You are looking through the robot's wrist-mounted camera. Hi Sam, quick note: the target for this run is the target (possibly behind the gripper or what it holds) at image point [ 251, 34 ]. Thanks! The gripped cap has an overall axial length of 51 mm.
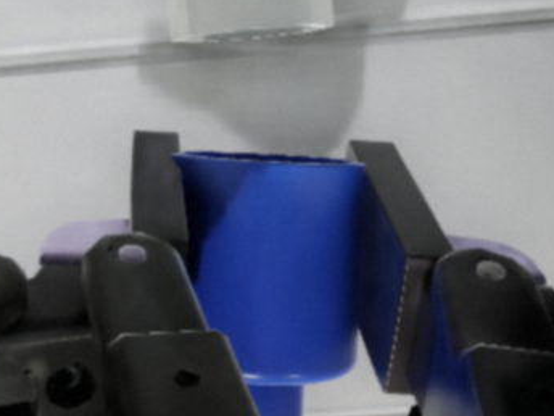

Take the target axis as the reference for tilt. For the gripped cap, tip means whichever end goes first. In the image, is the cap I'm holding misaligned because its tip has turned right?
Yes
